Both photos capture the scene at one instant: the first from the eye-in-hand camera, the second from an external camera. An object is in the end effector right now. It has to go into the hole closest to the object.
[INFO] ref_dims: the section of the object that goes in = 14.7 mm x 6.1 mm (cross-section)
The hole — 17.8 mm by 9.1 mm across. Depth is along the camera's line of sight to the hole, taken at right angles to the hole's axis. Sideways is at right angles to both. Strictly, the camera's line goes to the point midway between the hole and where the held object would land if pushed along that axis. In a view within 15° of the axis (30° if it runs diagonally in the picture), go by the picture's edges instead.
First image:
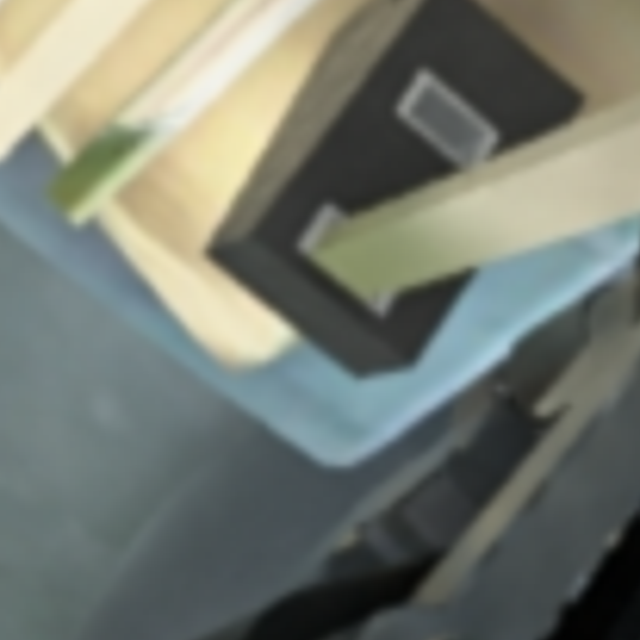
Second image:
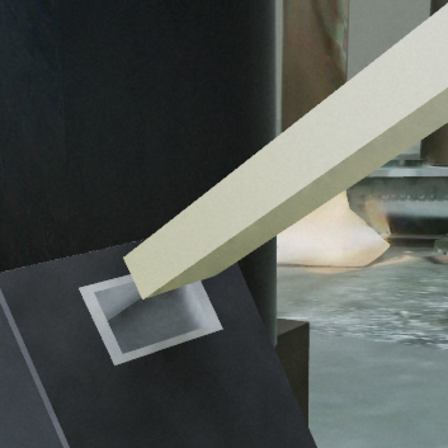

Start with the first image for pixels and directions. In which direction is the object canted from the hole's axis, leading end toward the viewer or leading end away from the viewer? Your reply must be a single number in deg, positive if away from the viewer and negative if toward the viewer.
0
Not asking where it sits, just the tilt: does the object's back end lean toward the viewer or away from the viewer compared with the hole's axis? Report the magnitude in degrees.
0 deg
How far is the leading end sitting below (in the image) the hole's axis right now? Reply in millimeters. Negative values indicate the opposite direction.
0.4
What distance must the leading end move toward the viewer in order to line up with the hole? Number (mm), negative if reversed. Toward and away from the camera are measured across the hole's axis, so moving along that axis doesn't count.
-4.6
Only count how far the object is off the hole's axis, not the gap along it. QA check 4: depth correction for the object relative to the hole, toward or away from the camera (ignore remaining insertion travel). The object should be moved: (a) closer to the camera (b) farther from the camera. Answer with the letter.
b
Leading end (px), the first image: [342, 265]
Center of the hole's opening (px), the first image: [354, 259]
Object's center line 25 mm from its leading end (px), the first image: [395, 246]
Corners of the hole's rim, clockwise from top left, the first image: [332, 213], [400, 269], [376, 304], [308, 248]
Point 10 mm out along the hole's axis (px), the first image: [374, 251]
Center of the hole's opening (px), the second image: [154, 309]
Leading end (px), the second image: [169, 268]
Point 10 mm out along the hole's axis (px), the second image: [198, 279]
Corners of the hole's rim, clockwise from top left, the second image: [93, 292], [185, 267], [210, 325], [120, 354]
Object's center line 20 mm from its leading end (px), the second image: [268, 196]
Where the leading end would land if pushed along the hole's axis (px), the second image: [153, 279]
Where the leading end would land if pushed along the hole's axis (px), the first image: [335, 268]
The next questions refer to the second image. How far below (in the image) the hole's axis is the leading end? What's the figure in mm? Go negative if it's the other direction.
-3.5
